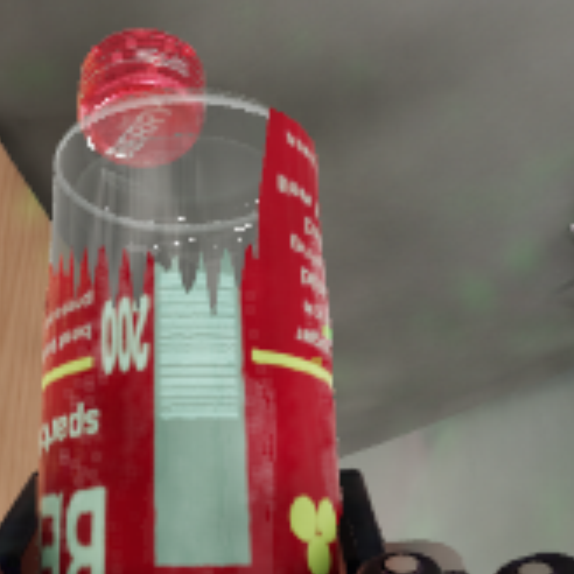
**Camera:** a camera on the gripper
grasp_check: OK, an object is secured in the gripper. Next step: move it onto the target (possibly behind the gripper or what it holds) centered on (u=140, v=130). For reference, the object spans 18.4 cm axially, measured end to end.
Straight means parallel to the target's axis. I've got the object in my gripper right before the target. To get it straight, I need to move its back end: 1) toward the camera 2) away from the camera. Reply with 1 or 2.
1
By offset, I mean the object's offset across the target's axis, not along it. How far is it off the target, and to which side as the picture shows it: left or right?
9.4 mm to the right
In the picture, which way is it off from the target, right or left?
right
